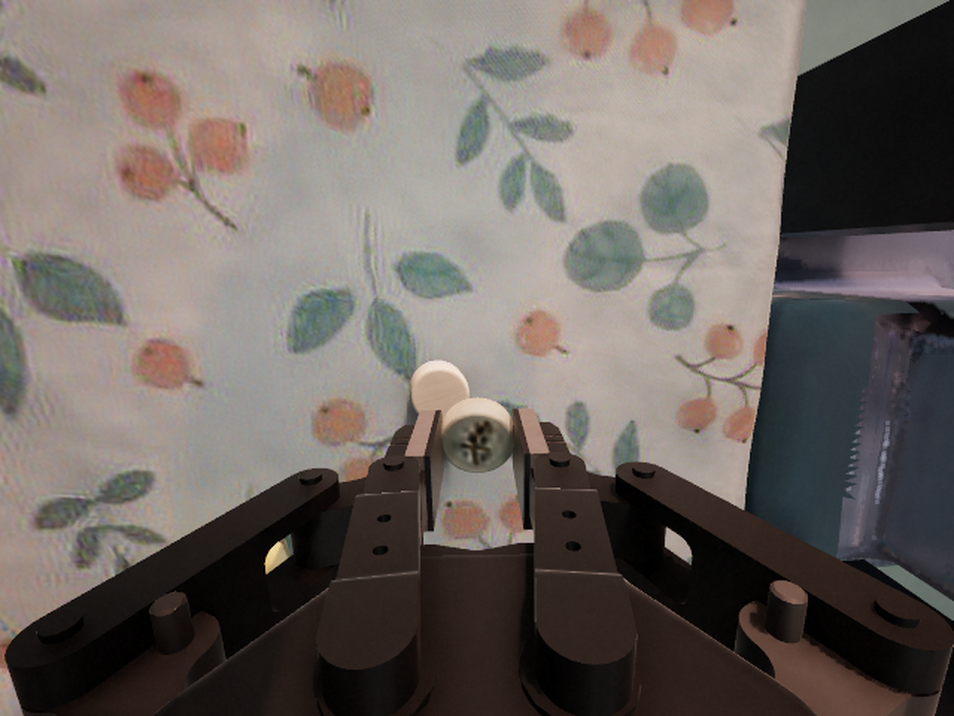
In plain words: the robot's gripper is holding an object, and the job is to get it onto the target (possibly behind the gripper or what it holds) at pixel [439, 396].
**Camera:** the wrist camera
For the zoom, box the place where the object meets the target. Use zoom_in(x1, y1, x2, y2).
zoom_in(380, 290, 560, 470)
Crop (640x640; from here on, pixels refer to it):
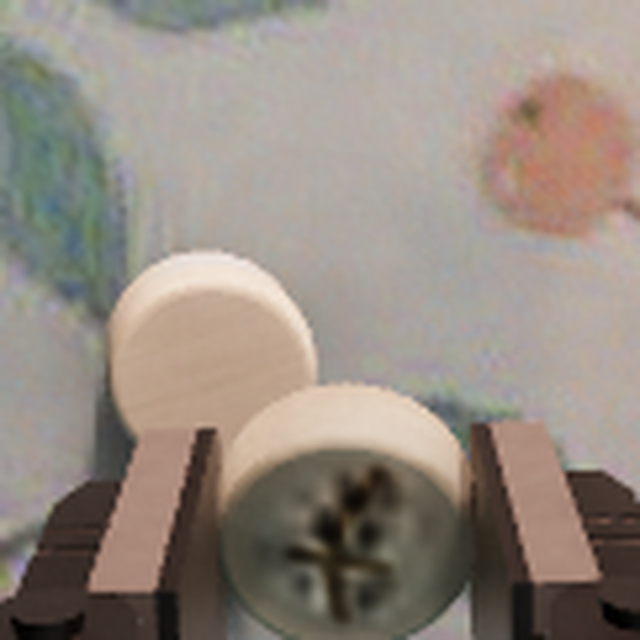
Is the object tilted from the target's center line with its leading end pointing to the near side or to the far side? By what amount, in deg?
near side, 12 deg
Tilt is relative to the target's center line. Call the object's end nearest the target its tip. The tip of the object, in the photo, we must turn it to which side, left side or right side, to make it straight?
left
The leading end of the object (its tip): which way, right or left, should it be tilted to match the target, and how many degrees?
Left, 8°
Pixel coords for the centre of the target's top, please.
(212, 381)
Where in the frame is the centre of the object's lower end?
(345, 488)
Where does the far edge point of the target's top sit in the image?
(229, 477)
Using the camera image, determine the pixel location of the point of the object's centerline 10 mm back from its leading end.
(345, 549)
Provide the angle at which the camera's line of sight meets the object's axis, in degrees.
33 deg
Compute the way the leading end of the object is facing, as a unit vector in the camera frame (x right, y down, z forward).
[0.01, -0.42, 0.91]
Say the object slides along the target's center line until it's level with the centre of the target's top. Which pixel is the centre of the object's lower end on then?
(314, 377)
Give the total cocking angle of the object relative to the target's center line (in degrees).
14 deg
